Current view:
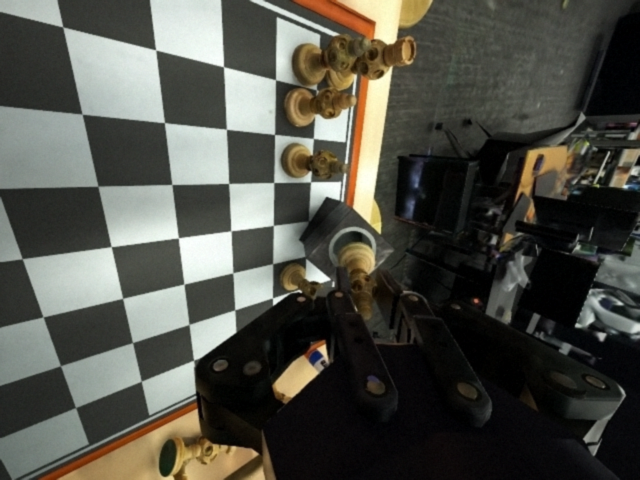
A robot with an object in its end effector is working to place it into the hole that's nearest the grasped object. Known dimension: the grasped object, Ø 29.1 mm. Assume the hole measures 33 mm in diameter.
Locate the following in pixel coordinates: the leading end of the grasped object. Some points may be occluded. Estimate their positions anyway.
(355, 257)

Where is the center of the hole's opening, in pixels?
(352, 250)

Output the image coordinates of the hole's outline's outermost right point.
(372, 249)

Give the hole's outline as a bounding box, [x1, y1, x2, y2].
[333, 231, 372, 268]

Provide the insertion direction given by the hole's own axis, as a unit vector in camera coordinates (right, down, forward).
[-0.10, -0.26, 0.96]

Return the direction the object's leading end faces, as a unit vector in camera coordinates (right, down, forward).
[0.04, -0.41, 0.91]

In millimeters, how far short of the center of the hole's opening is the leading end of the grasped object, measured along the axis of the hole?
6.2 mm

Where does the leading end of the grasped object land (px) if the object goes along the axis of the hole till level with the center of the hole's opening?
(354, 255)

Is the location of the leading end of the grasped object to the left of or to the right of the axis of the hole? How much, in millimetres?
Right, 1.2 mm

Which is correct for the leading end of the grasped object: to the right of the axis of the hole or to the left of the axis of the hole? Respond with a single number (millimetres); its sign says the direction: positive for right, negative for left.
1.2

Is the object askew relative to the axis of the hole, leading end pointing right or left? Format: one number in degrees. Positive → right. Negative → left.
8

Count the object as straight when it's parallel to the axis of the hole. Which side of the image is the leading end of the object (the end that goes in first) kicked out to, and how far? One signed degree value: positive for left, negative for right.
-8°

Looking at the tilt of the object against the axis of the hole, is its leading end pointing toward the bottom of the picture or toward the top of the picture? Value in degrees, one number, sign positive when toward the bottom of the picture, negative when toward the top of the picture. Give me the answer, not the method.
-9

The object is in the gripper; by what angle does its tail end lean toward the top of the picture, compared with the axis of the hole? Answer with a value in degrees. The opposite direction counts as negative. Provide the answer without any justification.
-9

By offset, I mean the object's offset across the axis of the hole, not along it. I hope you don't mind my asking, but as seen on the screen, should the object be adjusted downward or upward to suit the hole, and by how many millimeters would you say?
Upward, 4.1 mm

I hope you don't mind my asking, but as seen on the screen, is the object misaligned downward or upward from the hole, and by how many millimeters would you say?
Downward, 4.1 mm
